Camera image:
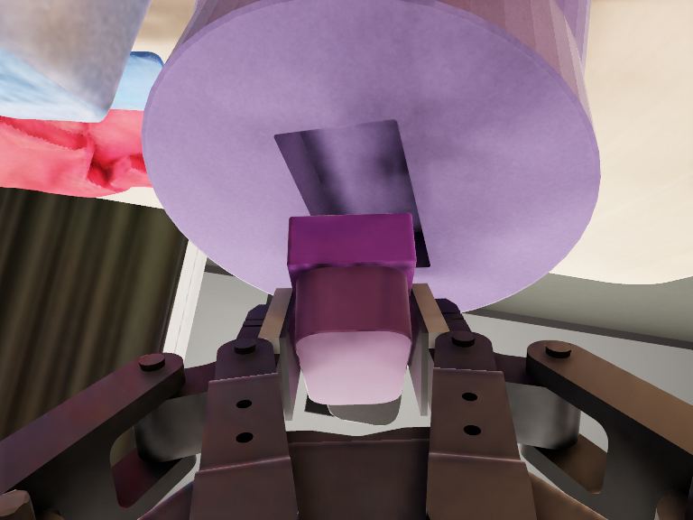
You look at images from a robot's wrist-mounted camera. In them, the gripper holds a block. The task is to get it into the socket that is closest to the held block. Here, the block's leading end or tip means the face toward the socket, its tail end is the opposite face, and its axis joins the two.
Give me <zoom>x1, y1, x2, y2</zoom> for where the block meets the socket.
<zoom>200, 20, 570, 390</zoom>
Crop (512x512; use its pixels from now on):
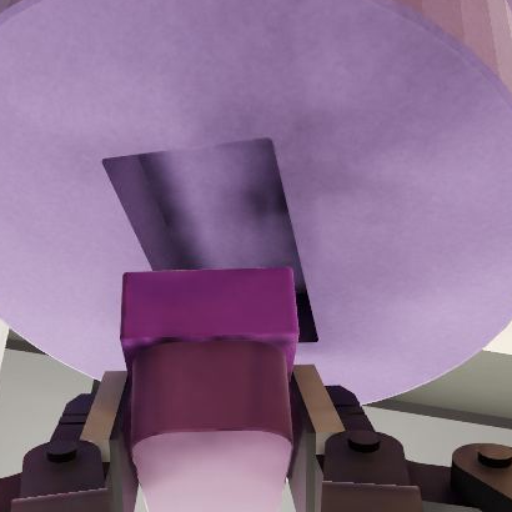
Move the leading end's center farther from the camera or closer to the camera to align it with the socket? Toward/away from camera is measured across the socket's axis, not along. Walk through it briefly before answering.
Leading end at (208, 350), socket at (222, 260)
Gap along the axis ≈ 23.4 mm
Pushed straight in, it lands at (221, 271)
Its miss has a component of 10.5 px farther from the camera
Scale that way ≈ 2.78 px/mm
Offset = 10.5 / 2.78 = 3.8 mm
Answer: closer
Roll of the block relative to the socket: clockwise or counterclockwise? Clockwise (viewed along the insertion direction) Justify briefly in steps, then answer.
Across its leading end, its midline runs from (137, 352) to (280, 348)
Matched to the socket, that would run from (141, 361) to (279, 339)
So it's rolled about 14° clockwise
Answer: clockwise
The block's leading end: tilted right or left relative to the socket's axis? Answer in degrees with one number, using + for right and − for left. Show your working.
Leading end at (208, 350)
30 mm back along its center line: (212, 480)
If it were straight, that would be at (188, 474)
The difference has a component of 25.2 px right
At about 5.02 px/mm, that's 25.2 / 5.02 = 5.0 mm
Its tail end leans asin(5.0 / 30) = 10° that way, so its leading end points left
Answer: -10
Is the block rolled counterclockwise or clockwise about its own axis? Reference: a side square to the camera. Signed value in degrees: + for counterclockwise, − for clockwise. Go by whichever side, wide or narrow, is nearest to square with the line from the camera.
0
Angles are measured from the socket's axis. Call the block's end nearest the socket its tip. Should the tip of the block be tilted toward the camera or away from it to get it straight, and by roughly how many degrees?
Away from the camera, 5°
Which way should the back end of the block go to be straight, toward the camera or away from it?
Toward the camera, by 5°.
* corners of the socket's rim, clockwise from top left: (99, 158), (271, 137), (319, 342), (187, 347)
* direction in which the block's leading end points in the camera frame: [-0.02, -0.86, 0.51]
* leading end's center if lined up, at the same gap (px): (208, 340)
